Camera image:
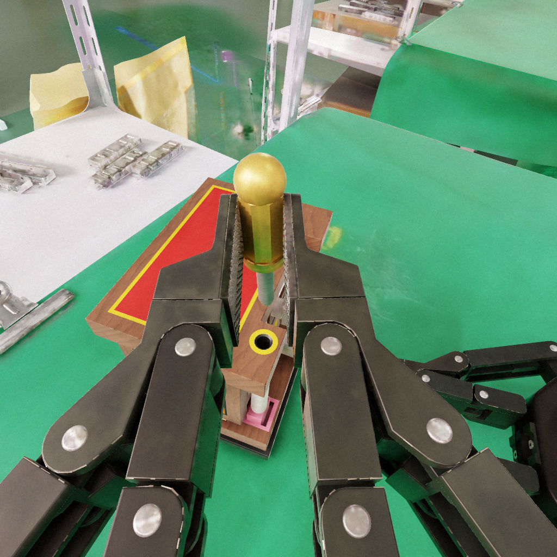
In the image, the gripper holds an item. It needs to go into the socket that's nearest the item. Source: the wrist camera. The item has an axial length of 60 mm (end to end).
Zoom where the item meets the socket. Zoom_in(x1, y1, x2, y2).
zoom_in(190, 220, 340, 370)
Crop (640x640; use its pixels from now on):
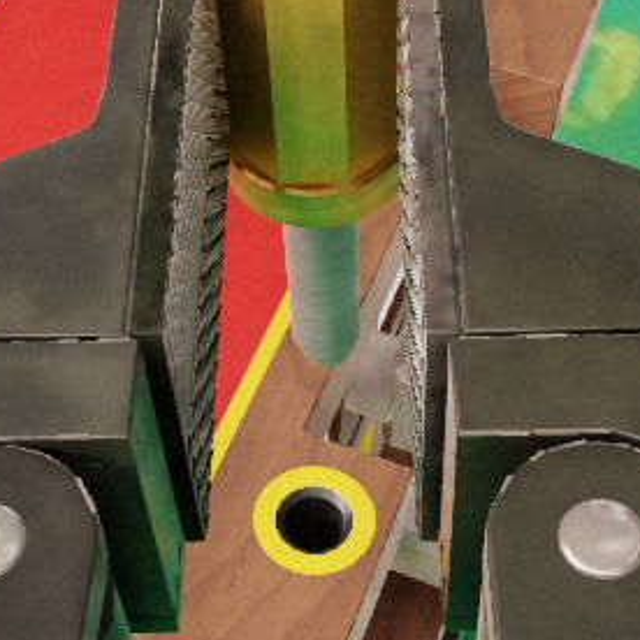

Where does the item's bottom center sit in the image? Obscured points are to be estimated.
(327, 349)

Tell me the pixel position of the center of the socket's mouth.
(314, 519)

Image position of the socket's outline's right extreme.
(348, 521)

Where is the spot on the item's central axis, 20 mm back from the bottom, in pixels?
(319, 197)

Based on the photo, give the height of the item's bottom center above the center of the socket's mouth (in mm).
32.6

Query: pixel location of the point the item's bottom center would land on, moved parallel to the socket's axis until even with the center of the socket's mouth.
(312, 532)

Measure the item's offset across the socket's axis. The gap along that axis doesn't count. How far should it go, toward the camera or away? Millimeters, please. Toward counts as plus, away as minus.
-1.6 mm

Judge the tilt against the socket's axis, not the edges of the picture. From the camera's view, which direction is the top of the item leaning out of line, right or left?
Left

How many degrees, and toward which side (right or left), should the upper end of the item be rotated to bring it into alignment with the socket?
5° to the right
